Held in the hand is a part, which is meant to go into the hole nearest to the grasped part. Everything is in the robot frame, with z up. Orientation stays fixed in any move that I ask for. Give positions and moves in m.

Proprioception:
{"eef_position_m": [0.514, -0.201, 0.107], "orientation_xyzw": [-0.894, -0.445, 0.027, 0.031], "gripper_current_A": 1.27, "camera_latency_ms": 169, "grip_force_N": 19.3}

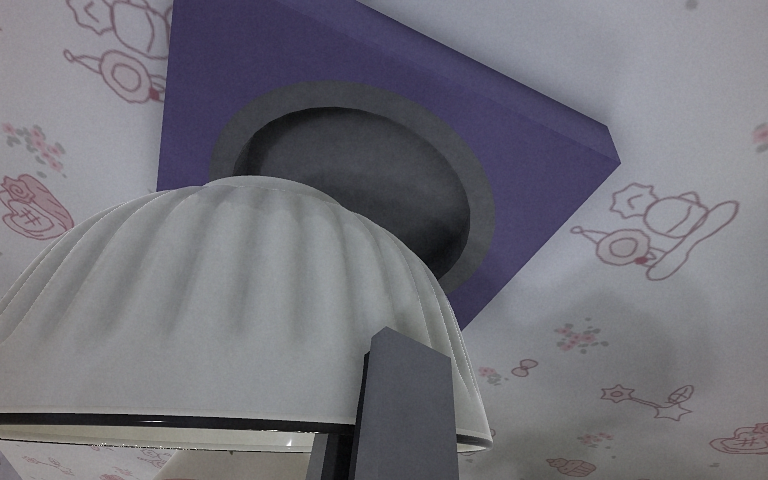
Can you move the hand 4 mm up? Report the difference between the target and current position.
[0.000, 0.000, 0.004]
